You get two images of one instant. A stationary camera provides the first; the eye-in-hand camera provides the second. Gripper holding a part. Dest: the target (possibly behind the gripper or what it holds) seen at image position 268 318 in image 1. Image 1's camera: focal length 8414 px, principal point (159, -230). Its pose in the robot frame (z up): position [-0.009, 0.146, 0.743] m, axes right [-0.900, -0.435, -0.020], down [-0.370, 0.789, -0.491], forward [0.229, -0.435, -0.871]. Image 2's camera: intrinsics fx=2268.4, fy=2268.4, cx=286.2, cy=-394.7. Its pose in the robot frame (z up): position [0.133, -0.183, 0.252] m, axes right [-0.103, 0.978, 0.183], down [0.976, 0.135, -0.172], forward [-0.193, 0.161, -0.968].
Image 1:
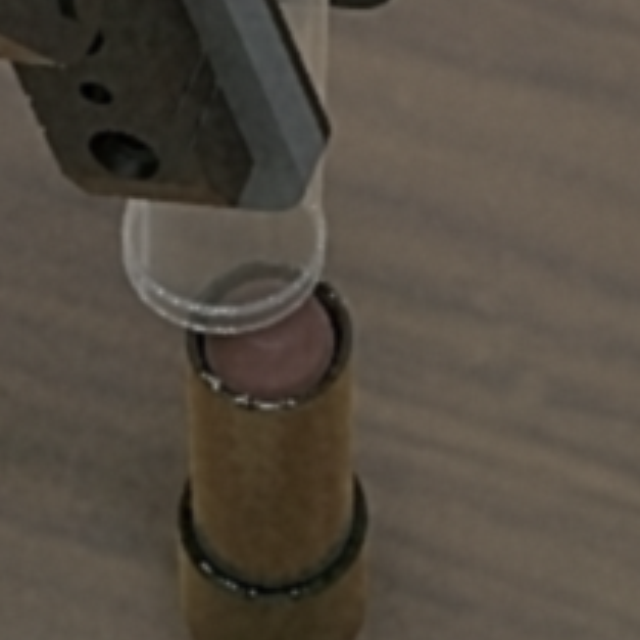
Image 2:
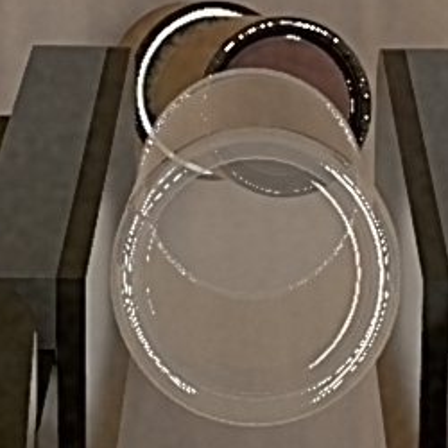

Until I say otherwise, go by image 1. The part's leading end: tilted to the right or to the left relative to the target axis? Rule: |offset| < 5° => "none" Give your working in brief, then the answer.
Leading end at (223, 251)
10 mm back along its center line: (225, 185)
If it were straight, that would be at (222, 201)
The difference has a component of 3.1 px to the right
At about 11.29 px/mm, that's 3.1 / 11.29 = 0.3 mm
Its rear end leans asin(0.3 / 10) = 2° that way, so its leading end points to the left
Answer: none
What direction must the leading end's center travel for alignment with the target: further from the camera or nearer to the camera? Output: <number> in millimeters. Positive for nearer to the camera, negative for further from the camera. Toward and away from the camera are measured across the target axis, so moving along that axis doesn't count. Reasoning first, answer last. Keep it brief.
Leading end at (223, 251), target at (268, 318)
Gap along the axis ≈ 2.4 mm
Pushed straight on, it lands at (224, 262)
Its miss has a component of 57.4 px further from the camera
Scale that way ≈ 10.06 px/mm
Offset = 57.4 / 10.06 = 5.7 mm
Answer: 5.7
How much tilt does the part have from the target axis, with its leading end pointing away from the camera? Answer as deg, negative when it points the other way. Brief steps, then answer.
Leading end at (223, 251)
10 mm back along its center line: (225, 185)
If it were straight, that would be at (222, 201)
The difference has a component of 16.4 px further from the camera
At about 10.11 px/mm, that's 16.4 / 10.11 = 1.6 mm
Its rear end leans asin(1.6 / 10) = 9° that way, so its leading end points nearer to the camera
Answer: -9
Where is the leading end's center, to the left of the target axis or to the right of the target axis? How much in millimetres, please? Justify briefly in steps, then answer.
Leading end at (223, 251), target at (268, 318)
Gap along the axis ≈ 2.4 mm
Pushed straight on, it lands at (224, 262)
Its miss has a component of 43.4 px to the left
Scale that way ≈ 11.16 px/mm
Offset = 43.4 / 11.16 = 3.9 mm
Answer: Left, 3.9 mm
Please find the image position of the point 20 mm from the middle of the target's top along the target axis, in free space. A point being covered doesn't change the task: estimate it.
(266, 219)
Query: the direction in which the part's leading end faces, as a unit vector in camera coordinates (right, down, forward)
[-0.01, 0.63, 0.78]
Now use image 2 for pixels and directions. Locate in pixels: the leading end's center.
(250, 180)
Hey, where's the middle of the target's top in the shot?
(292, 108)
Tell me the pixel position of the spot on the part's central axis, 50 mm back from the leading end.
(255, 270)
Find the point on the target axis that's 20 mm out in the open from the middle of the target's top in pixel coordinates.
(342, 119)
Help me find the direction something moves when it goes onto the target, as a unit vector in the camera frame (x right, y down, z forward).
[-0.18, 0.17, 0.97]
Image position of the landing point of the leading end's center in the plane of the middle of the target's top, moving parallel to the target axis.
(245, 178)
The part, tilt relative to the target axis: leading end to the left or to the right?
Right
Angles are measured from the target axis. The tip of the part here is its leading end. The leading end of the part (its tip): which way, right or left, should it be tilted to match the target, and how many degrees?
Left, 9°
